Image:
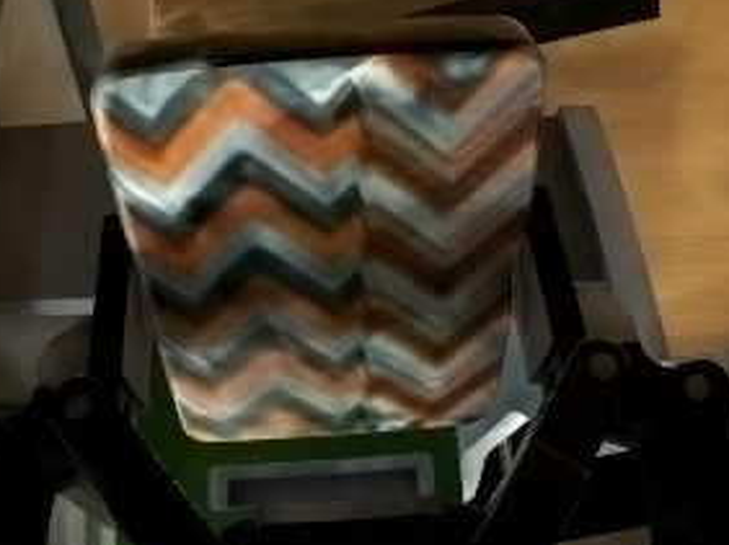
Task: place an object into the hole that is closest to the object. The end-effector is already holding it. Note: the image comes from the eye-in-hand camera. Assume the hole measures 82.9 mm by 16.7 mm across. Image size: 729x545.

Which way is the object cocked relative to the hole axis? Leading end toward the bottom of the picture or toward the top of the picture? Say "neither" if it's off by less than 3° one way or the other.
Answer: down
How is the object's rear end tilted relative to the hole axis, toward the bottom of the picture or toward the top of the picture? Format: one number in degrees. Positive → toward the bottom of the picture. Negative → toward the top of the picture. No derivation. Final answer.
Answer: -22
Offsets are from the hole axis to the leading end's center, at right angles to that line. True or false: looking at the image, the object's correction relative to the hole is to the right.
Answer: False
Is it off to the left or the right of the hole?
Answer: right
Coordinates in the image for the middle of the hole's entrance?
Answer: [320, 482]
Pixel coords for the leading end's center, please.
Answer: [338, 415]
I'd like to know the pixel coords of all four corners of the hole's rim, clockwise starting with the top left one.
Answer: [217, 467], [422, 454], [426, 495], [218, 508]
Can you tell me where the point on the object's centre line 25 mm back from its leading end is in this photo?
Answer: [335, 352]
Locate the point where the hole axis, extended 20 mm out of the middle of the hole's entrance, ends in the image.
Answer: [319, 473]
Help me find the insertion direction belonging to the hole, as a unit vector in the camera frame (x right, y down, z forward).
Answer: [0.08, 0.42, 0.90]
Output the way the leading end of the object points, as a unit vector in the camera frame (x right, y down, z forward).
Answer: [0.08, 0.73, 0.68]
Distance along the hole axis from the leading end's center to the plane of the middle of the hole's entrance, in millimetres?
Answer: Unclear when looking along the axis: probably 86 to 116 mm. A look from the side would help.
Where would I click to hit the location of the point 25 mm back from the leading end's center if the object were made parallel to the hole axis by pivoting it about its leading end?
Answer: [337, 386]
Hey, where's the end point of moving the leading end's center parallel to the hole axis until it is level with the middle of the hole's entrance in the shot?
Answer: [342, 482]
